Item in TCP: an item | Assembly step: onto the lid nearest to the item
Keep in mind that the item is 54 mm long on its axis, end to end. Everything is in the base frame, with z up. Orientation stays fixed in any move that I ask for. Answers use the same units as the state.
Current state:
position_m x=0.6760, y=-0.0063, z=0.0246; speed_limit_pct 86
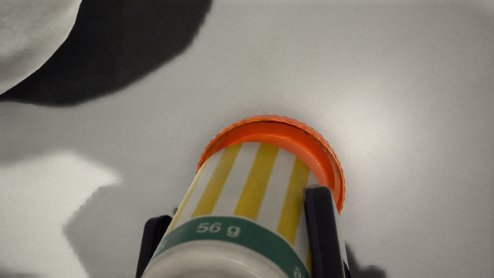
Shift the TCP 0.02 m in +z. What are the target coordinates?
x=0.6760, y=-0.0063, z=0.0446

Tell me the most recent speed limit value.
86%

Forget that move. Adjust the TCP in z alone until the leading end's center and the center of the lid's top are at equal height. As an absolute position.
x=0.6760, y=-0.0063, z=0.0222
